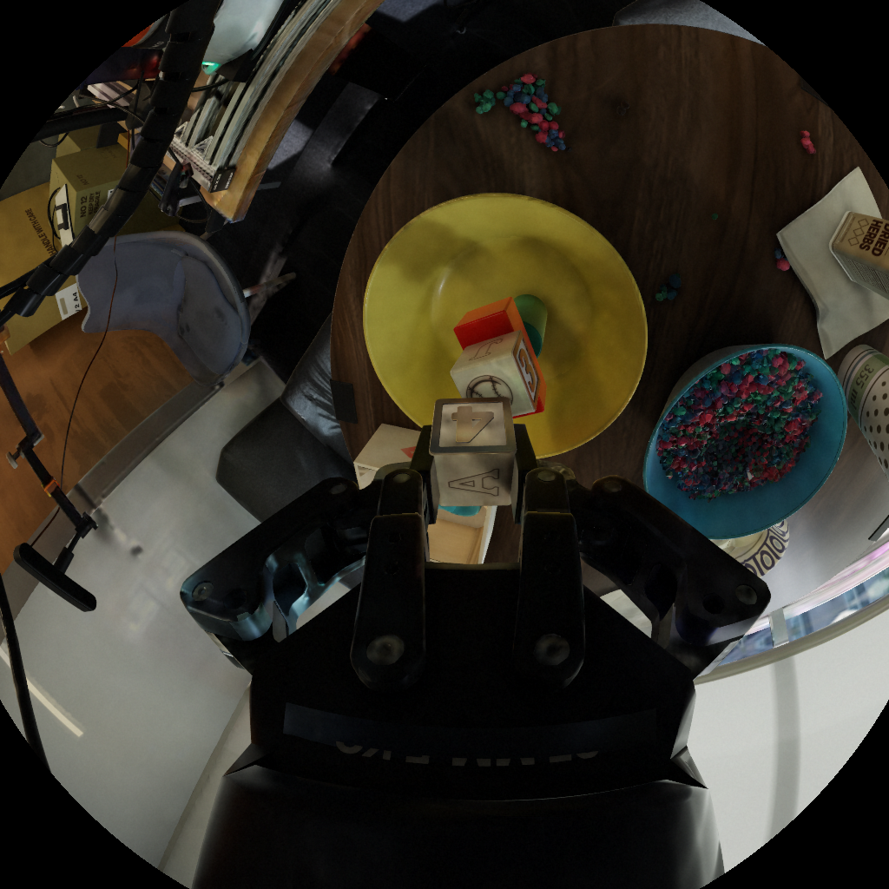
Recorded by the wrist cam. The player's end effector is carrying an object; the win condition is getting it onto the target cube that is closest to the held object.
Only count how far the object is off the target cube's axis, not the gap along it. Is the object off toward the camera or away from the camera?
away from the camera
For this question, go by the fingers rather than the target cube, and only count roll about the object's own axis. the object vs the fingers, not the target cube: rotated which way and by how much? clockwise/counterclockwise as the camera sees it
counterclockwise, 2°
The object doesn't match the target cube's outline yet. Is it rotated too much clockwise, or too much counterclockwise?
It's rotated too much clockwise.
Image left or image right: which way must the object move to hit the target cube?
Image right
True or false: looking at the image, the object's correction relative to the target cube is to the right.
True
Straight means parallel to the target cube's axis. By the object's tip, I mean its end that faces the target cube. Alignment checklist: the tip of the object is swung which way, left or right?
left
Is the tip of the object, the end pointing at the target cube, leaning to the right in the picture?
No
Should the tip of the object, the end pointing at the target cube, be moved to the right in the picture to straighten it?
Yes
